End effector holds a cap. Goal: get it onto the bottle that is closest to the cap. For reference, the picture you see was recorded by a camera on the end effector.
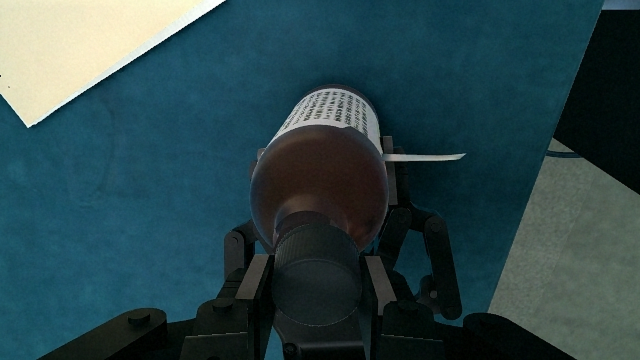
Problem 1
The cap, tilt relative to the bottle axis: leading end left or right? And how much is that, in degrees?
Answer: Left, 5°
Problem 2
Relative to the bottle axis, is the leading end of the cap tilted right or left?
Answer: Left
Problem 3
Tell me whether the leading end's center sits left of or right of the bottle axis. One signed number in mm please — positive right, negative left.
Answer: 4.3
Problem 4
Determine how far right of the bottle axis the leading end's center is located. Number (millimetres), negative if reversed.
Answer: 4.3
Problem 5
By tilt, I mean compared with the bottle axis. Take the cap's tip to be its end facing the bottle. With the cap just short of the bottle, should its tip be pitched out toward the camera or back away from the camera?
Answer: Back away from the camera
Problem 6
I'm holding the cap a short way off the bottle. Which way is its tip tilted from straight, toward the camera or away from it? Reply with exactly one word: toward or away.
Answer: toward
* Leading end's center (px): (317, 257)
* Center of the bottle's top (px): (306, 251)
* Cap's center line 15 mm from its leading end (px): (316, 286)
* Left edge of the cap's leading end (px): (275, 251)
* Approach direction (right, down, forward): [0.08, -0.35, 0.93]
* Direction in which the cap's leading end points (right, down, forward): [0.02, -0.46, 0.89]
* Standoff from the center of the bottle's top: 3.0 mm
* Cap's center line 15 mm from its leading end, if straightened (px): (313, 281)
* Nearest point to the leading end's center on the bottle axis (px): (305, 255)
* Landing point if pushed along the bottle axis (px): (318, 253)
